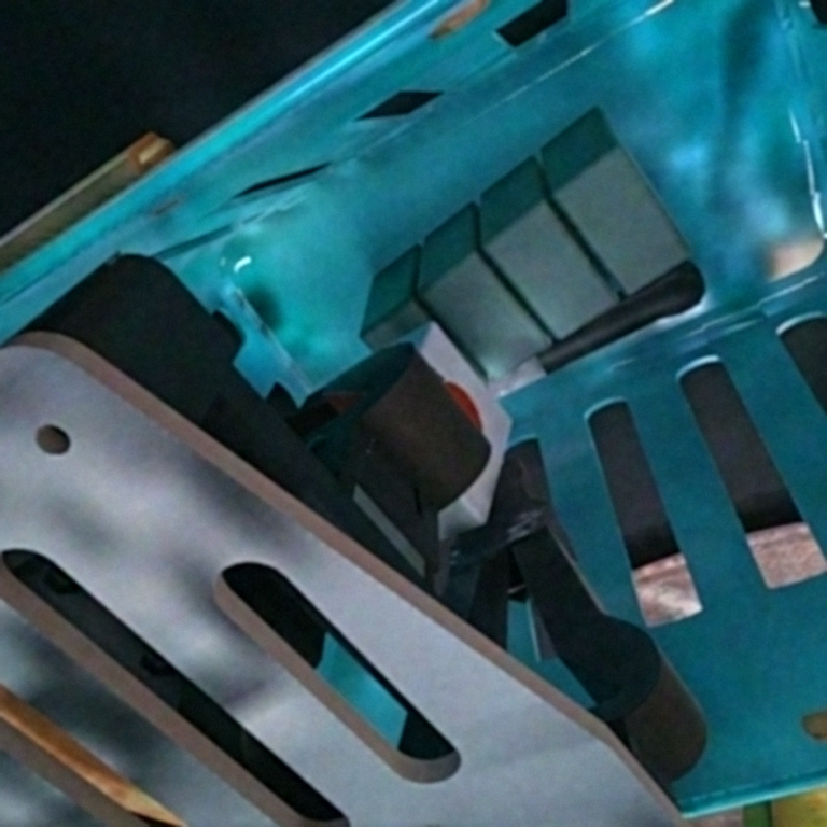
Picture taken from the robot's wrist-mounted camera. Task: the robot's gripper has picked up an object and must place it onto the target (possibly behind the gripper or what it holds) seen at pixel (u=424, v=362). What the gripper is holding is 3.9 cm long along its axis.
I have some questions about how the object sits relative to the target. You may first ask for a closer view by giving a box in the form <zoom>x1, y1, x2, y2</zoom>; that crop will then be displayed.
<zoom>250, 220, 530, 500</zoom>
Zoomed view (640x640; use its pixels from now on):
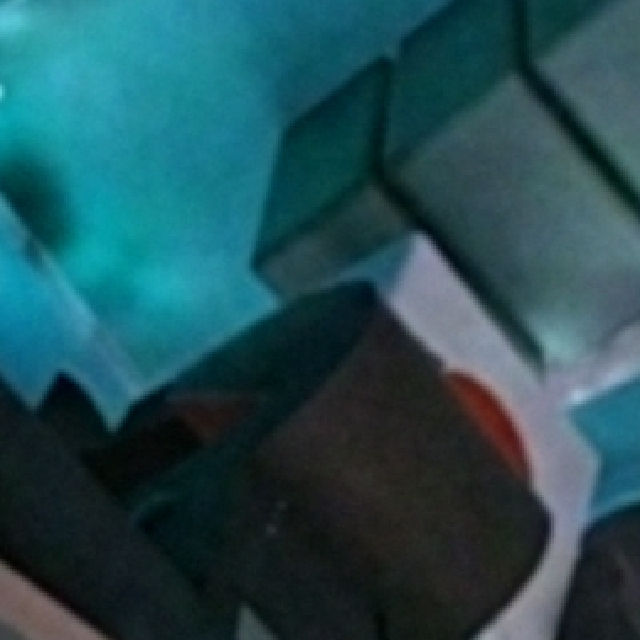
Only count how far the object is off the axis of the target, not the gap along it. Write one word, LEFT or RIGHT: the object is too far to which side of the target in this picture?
RIGHT
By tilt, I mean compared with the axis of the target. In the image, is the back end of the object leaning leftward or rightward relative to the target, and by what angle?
Leftward, 11°
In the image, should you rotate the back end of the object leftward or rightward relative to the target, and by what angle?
Rightward, 11°
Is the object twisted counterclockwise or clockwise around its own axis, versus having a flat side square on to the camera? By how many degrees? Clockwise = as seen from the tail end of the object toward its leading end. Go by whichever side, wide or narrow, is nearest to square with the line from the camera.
clockwise, 35°
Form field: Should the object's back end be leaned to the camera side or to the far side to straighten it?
The back end should be leaned 3° to the camera side.
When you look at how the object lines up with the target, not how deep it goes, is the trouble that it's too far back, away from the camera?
No
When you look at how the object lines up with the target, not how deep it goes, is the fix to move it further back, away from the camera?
Yes
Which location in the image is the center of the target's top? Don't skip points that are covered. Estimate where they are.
(399, 326)
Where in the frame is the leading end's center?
(444, 381)
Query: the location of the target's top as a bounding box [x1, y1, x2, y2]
[241, 177, 552, 461]
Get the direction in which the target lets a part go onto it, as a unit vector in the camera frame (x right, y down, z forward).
[0.06, -0.57, 0.82]
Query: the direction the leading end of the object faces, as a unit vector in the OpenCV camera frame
[0.25, -0.59, 0.77]
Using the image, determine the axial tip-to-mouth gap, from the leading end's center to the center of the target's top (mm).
17 mm
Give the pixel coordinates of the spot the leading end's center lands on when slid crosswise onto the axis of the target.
(392, 401)
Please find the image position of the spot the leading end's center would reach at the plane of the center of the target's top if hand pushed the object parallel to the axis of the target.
(448, 308)
